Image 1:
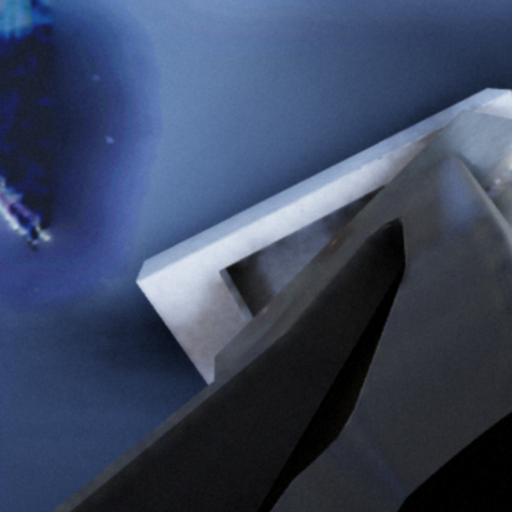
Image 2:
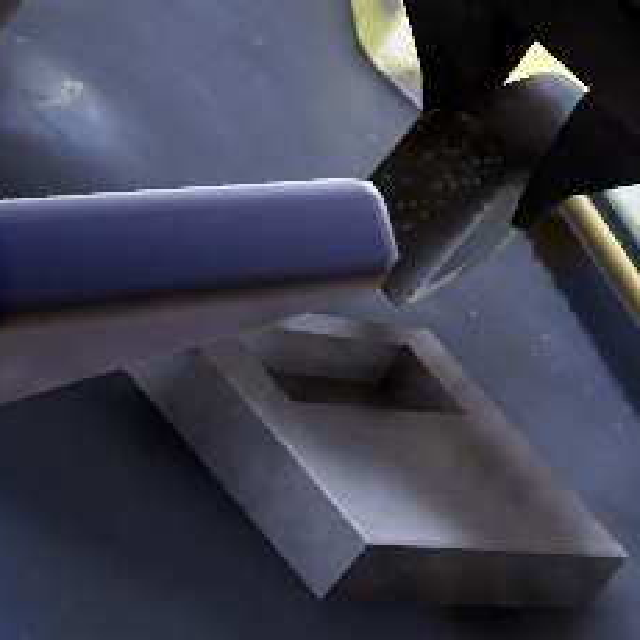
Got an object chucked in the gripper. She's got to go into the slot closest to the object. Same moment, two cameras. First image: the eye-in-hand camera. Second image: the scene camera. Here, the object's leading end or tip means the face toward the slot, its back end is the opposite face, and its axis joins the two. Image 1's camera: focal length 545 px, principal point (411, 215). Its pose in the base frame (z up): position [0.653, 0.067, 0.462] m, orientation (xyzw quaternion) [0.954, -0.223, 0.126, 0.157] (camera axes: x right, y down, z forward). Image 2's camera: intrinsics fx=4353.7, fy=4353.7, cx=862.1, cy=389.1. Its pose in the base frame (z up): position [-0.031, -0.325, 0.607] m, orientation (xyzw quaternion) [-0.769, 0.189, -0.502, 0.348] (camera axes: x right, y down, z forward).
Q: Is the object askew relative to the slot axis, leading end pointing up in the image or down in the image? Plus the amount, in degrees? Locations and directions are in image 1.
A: up, 1°
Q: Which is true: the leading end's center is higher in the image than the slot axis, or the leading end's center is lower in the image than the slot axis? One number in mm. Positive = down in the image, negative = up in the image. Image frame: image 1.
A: -3.9
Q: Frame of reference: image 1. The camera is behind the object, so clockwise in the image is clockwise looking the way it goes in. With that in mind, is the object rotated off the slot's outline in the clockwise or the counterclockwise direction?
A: It's rotated off in the counterclockwise direction.
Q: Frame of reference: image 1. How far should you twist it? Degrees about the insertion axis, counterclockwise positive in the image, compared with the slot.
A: -18
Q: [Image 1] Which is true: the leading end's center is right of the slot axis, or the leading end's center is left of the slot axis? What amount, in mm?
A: left, 4.5 mm
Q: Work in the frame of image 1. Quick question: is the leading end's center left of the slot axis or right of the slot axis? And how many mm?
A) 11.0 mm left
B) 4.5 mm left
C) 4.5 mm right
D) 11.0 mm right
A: B
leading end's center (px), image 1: (374, 265)
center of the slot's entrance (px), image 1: (365, 242)
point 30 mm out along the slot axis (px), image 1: (403, 289)
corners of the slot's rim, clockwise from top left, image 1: (215, 272), (466, 142), (495, 216), (261, 346)
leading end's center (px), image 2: (414, 247)
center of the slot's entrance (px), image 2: (352, 372)
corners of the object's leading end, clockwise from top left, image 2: (318, 235), (427, 189), (502, 259), (400, 310)
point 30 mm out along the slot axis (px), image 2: (451, 254)
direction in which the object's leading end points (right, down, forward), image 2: [-0.64, 0.72, 0.27]
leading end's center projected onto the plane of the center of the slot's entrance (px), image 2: (327, 351)
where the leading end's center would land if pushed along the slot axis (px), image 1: (346, 228)
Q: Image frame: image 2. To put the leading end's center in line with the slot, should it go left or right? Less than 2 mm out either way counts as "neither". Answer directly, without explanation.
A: right
